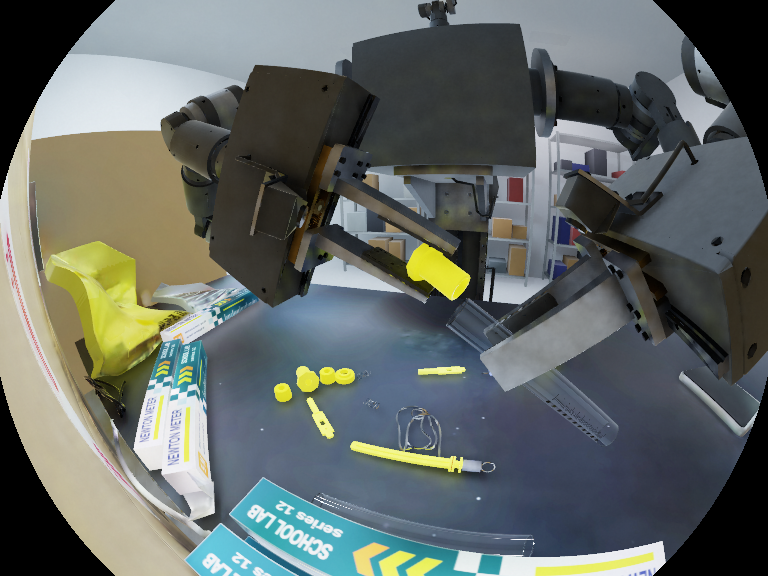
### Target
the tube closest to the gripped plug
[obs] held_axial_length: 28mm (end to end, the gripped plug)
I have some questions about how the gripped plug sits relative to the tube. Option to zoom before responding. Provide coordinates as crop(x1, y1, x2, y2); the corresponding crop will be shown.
crop(400, 220, 540, 360)
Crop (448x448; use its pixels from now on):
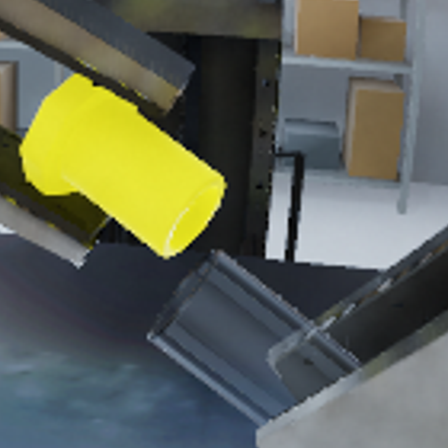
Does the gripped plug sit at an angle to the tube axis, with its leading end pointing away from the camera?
No
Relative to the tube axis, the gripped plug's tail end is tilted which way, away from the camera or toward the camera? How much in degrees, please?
Away, 21.8 deg
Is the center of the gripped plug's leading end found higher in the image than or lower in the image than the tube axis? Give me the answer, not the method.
Higher
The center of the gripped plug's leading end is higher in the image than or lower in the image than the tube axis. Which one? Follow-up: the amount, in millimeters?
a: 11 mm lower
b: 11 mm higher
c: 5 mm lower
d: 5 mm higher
b
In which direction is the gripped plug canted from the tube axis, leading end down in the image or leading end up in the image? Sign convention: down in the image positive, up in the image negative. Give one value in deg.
1.2
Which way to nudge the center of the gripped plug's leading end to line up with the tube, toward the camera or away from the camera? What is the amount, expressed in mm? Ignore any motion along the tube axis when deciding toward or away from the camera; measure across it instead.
Unclear from this view: probably between 8 mm toward and 8 mm away. A closer look or another angle would help.
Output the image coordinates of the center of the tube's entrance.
(181, 293)
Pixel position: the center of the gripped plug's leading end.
(195, 218)
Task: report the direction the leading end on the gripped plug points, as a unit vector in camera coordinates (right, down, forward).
[0.65, 0.58, -0.49]
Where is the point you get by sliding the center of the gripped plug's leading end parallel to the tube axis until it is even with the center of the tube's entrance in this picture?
(224, 241)
